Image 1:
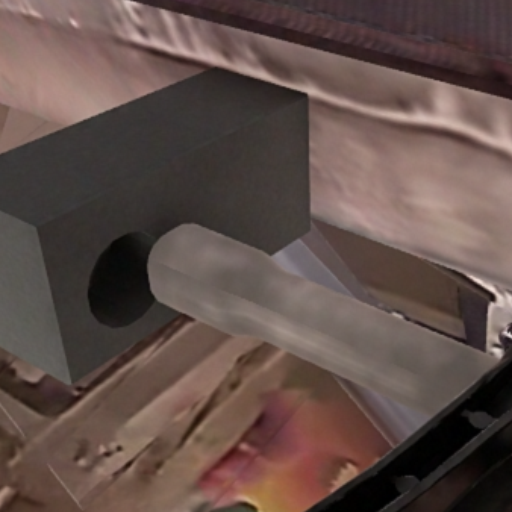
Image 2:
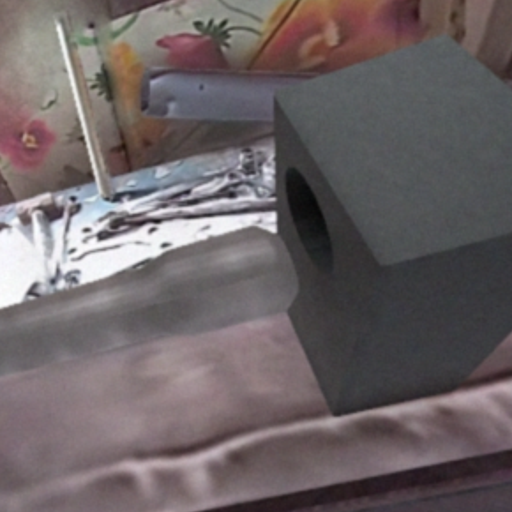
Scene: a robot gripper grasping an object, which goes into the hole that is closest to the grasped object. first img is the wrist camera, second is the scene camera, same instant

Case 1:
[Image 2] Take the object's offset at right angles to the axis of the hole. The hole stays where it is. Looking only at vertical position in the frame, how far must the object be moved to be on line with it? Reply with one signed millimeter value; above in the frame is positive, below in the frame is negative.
+5.6 mm
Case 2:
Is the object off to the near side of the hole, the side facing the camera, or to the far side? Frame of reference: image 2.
far
